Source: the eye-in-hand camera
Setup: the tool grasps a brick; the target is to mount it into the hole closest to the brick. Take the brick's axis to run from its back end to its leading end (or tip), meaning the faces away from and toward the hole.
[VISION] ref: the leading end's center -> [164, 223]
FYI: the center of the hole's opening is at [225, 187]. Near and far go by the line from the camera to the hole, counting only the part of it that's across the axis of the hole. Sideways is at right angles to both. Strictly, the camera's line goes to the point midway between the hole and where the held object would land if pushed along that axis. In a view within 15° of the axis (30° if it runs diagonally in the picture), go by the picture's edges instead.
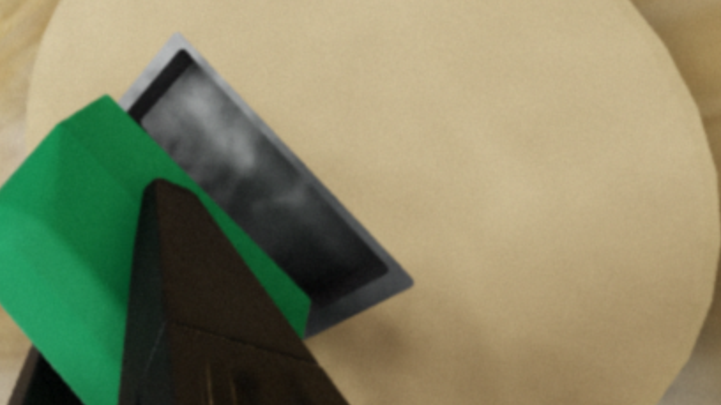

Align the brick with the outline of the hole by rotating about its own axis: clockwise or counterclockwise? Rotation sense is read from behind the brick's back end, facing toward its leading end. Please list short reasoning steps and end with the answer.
Across its leading end, its midline runs from [75, 130] to [260, 324]
Matched to the hole, that would run from [73, 133] to [263, 323]
So it's rolled about 2° clockwise
Answer: Counterclockwise

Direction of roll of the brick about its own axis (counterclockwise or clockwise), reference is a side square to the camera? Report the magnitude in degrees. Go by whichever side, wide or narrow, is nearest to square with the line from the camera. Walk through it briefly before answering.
Across its leading end, its midline runs from [75, 130] to [260, 324]
Square to the camera, that would run from [66, 145] to [278, 314]
So it's rolled about 11° clockwise
Answer: Clockwise, 11°

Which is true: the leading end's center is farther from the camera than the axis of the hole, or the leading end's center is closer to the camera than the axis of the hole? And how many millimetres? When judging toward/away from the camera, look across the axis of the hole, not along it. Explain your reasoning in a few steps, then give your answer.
Leading end at [164, 223], hole at [225, 187]
Gap along the axis ≈ 10.6 mm
Pushed straight in, it lands at [184, 209]
Its miss has a component of 46.7 px farther from the camera
Scale that way ≈ 3.32 px/mm
Offset = 46.7 / 3.32 = 14.1 mm
Answer: Farther, 14.1 mm

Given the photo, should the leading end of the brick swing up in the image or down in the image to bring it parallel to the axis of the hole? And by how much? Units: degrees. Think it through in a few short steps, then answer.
Leading end at [164, 223]
30 mm back along its center line: [99, 310]
If it were straight, that would be at [85, 275]
The difference has a component of 37.5 px down in the image
At about 5.49 px/mm, that's 37.5 / 5.49 = 6.8 mm
Its back end leans asin(6.8 / 30) = 13° that way, so its leading end points up in the image
Answer: Down, 13°
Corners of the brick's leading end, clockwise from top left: [106, 91], [313, 301], [216, 343], [49, 163]
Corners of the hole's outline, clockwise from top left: [182, 46], [392, 271], [270, 335], [111, 129]
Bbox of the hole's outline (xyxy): [111, 46, 392, 335]
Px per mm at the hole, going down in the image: 4.2
